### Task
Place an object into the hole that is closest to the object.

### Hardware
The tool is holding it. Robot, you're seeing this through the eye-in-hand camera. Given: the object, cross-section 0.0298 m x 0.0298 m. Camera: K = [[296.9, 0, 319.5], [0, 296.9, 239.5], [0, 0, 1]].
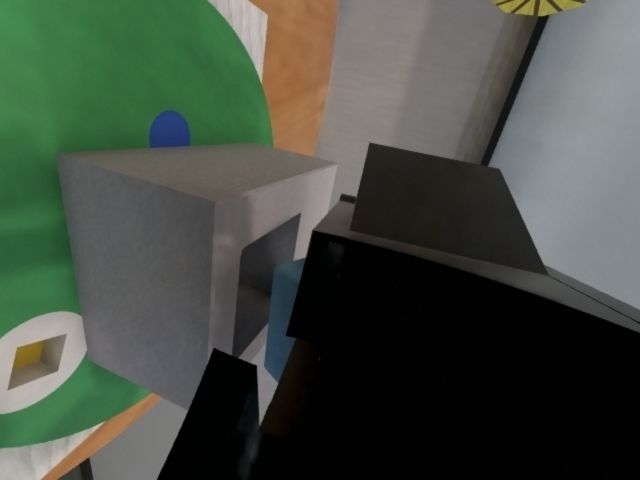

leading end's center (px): [313, 299]
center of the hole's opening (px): [269, 281]
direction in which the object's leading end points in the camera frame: [-0.69, -0.41, 0.60]
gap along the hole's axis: 11.7 mm
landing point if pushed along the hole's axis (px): [273, 284]
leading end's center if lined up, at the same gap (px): [311, 296]
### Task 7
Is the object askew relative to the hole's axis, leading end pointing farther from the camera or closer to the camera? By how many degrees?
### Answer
farther, 22°
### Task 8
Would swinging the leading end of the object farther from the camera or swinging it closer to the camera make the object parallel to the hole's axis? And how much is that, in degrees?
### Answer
closer, 22°
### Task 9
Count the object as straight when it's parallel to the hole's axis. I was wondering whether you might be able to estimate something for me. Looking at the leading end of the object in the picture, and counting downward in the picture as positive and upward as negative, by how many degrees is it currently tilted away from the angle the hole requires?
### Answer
-15°
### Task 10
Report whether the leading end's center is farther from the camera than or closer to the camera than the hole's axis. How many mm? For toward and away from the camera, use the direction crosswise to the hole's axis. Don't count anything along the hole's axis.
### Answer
farther, 4.1 mm
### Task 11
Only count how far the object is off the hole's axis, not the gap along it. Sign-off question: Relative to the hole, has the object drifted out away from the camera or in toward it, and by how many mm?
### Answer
Out away from the camera, 4.1 mm
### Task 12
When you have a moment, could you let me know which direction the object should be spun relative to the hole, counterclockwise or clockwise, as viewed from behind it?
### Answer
Clockwise
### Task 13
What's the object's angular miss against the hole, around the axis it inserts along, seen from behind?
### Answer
3 degrees counterclockwise
